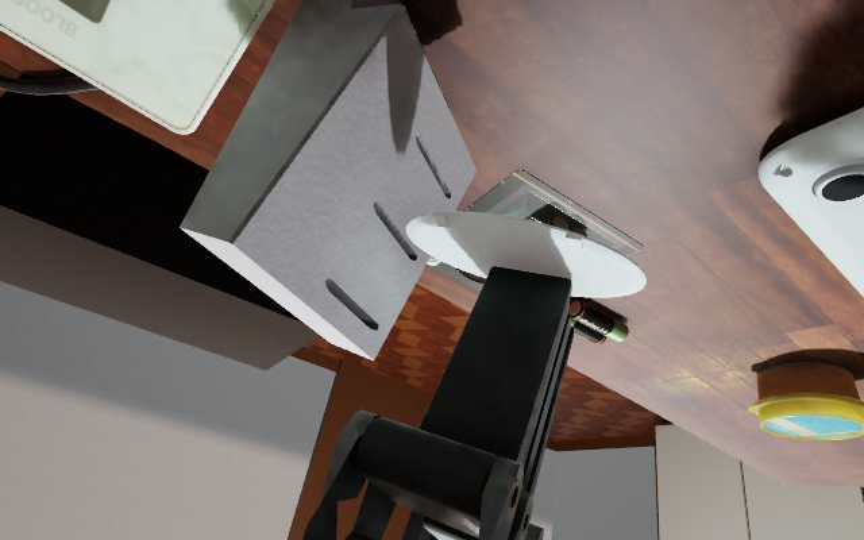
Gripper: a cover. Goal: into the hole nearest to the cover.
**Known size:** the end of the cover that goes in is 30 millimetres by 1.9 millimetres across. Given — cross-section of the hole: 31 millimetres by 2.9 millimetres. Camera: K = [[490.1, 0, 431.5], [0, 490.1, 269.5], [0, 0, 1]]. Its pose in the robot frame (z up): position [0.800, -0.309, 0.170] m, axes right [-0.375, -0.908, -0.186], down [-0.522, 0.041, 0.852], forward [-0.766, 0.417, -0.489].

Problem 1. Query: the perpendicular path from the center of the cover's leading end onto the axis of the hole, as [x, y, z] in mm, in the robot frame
[-2.0, -0.2, -0.6]
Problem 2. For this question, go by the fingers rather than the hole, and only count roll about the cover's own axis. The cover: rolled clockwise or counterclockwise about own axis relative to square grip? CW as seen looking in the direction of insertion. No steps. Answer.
Counterclockwise
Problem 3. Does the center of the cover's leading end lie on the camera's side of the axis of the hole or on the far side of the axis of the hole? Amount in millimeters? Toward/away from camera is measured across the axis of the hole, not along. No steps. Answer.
2.1 mm to the camera's side
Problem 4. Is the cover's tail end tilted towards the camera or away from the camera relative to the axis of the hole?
Away
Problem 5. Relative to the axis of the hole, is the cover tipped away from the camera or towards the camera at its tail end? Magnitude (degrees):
8 deg away
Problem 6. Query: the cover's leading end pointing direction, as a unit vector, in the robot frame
[0.12, 0.97, -0.21]
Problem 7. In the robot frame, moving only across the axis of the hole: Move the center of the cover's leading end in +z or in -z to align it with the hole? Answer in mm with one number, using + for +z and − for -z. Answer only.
-0.6
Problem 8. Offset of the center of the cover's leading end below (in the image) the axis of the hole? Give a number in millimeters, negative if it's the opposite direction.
-0.4
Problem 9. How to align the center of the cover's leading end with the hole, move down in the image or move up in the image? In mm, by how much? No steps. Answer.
0.4 mm down
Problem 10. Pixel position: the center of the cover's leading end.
(408, 235)
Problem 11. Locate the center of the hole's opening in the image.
(396, 234)
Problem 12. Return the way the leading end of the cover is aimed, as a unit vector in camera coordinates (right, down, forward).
[-0.89, -0.20, 0.41]
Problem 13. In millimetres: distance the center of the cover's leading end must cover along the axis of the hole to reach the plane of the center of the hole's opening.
6.2 mm
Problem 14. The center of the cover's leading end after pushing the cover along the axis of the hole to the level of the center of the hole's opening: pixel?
(392, 232)
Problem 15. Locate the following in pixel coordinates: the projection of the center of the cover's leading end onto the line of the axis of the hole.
(411, 237)
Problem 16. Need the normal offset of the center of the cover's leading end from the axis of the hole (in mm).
2.1
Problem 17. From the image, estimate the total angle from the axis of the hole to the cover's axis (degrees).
9
